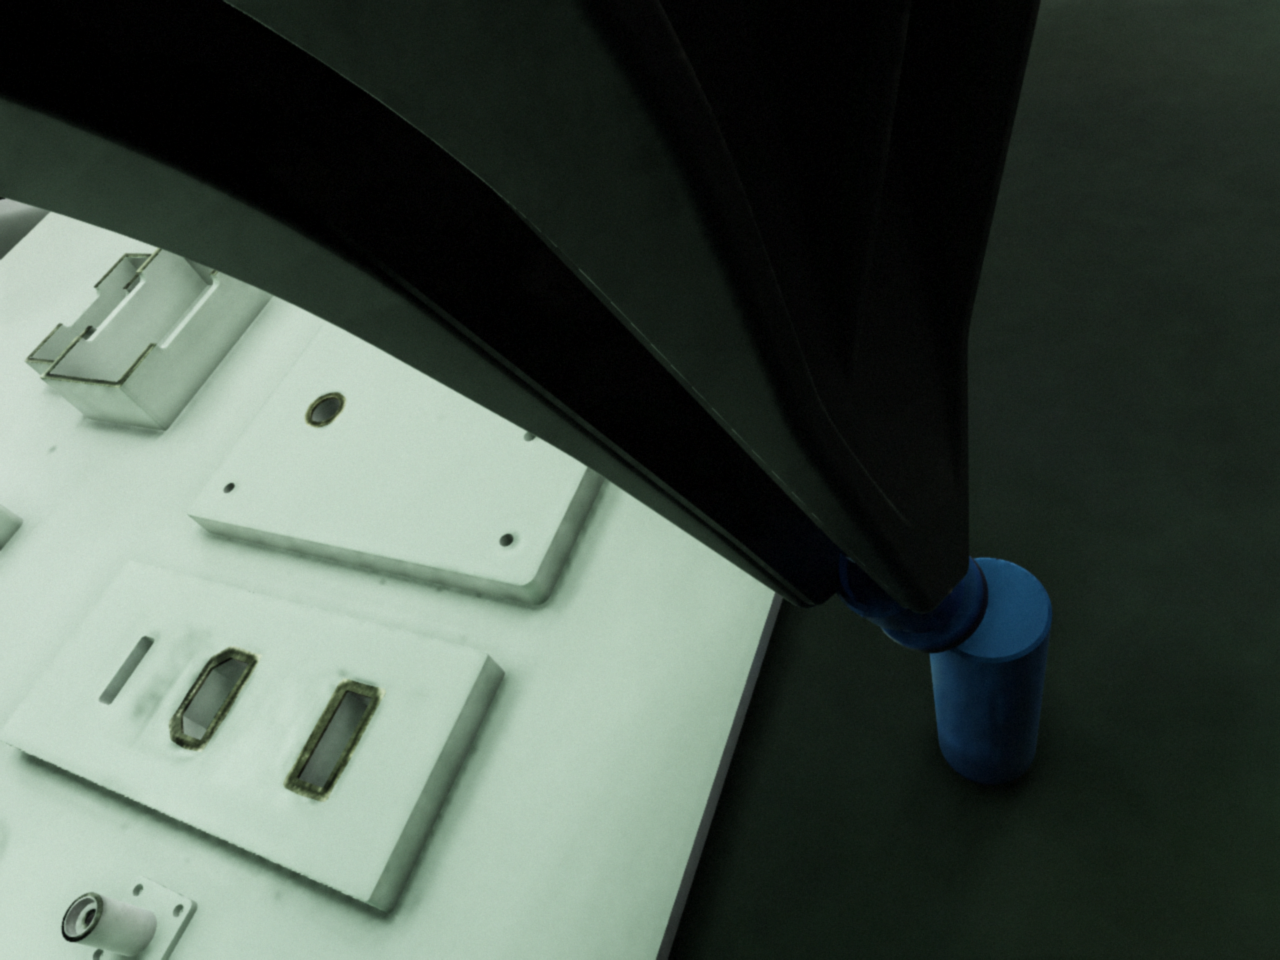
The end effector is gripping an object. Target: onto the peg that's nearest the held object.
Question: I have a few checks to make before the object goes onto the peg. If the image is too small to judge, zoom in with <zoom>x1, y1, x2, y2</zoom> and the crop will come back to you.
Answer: <zoom>720, 400, 1100, 780</zoom>
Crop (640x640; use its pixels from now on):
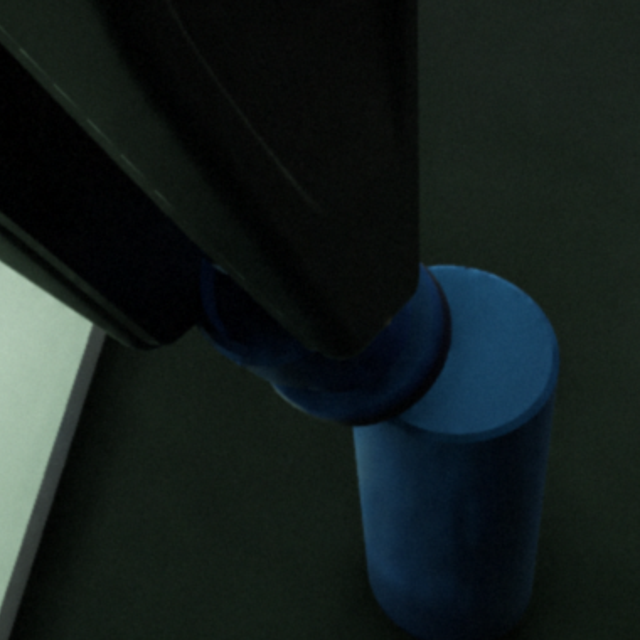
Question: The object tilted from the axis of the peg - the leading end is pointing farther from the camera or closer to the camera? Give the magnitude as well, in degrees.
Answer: farther, 11°
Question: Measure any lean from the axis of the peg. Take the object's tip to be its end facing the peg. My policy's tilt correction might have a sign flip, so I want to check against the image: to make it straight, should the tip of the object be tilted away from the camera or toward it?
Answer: The tip should be tilted toward the camera.
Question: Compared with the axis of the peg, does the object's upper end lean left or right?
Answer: left
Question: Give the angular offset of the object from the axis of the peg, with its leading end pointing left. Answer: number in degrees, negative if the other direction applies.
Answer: -21
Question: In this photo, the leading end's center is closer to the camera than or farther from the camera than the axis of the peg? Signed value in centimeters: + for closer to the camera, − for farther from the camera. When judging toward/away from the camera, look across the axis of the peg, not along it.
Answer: 0.31
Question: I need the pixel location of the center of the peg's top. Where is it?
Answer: [449, 347]
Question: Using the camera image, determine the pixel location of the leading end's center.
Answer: [360, 335]
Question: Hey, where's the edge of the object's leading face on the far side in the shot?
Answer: [351, 249]
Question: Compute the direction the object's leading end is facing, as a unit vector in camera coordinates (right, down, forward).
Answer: [0.64, 0.38, 0.67]
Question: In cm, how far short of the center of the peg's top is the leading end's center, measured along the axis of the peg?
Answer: 0.76 cm
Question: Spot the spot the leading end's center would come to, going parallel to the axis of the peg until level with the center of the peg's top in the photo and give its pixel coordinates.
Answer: [364, 381]
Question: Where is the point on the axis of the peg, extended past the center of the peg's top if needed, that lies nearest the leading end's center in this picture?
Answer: [449, 300]
